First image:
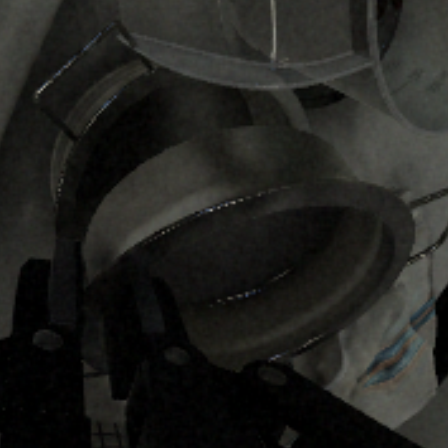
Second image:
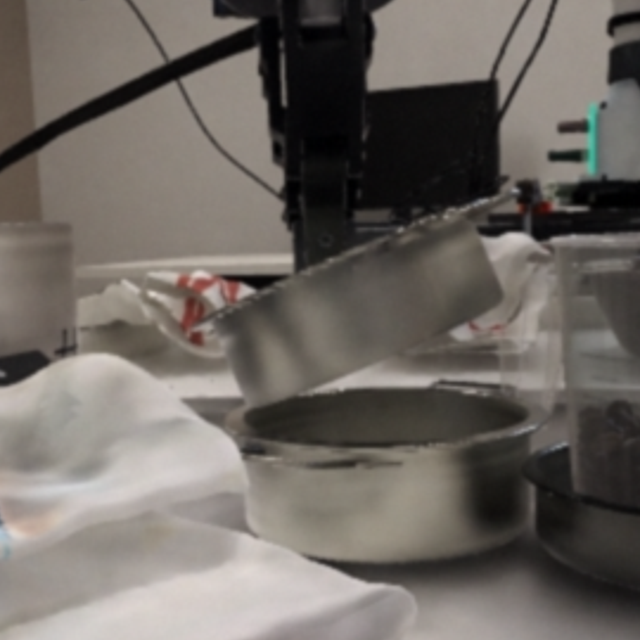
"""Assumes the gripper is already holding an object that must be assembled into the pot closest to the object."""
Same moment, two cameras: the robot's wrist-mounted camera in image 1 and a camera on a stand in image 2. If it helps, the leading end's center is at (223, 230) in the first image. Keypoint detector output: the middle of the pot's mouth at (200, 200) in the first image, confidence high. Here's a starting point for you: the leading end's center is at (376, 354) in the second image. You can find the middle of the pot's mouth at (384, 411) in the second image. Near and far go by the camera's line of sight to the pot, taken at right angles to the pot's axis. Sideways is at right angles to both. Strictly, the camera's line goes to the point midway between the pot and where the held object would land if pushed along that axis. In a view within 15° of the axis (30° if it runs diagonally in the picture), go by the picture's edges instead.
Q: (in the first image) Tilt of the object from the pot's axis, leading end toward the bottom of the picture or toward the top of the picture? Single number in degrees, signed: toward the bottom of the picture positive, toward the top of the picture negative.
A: -21

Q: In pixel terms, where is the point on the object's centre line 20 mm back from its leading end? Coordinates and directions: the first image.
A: (243, 282)

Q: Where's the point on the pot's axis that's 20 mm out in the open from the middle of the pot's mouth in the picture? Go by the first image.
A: (232, 228)

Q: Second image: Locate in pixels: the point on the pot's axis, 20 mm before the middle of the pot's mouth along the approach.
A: (383, 346)

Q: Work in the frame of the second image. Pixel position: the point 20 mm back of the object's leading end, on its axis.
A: (350, 294)

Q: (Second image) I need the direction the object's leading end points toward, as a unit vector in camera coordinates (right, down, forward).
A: [0.39, 0.92, 0.03]

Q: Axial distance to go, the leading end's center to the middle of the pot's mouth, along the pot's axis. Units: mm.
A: 17.4 mm

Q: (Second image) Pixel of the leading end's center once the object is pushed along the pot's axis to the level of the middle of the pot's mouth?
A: (377, 411)

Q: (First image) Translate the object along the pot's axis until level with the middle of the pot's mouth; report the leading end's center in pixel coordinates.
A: (196, 205)

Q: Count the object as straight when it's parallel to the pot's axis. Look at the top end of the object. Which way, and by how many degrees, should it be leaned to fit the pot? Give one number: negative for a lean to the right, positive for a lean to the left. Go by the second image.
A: -22°

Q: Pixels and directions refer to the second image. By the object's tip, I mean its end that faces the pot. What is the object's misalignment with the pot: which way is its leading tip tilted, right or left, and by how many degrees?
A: Right, 22 degrees
